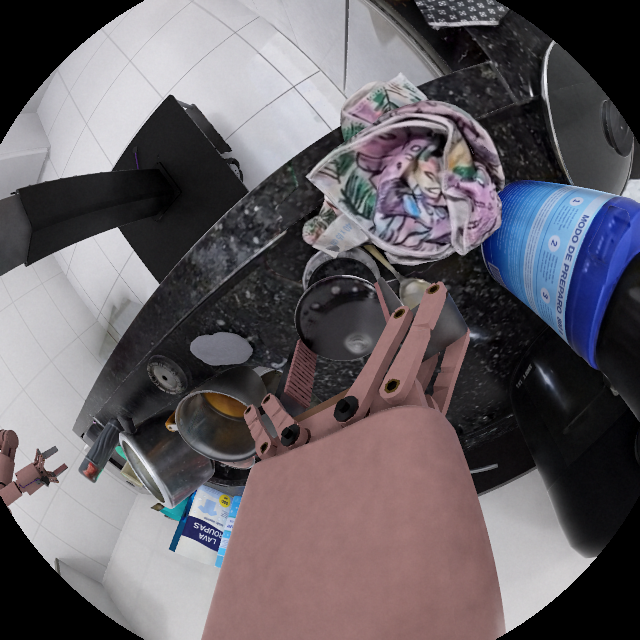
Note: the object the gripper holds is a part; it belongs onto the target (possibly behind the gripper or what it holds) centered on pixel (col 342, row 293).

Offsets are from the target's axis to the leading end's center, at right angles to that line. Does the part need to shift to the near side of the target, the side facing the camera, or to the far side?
far
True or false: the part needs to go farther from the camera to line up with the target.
True
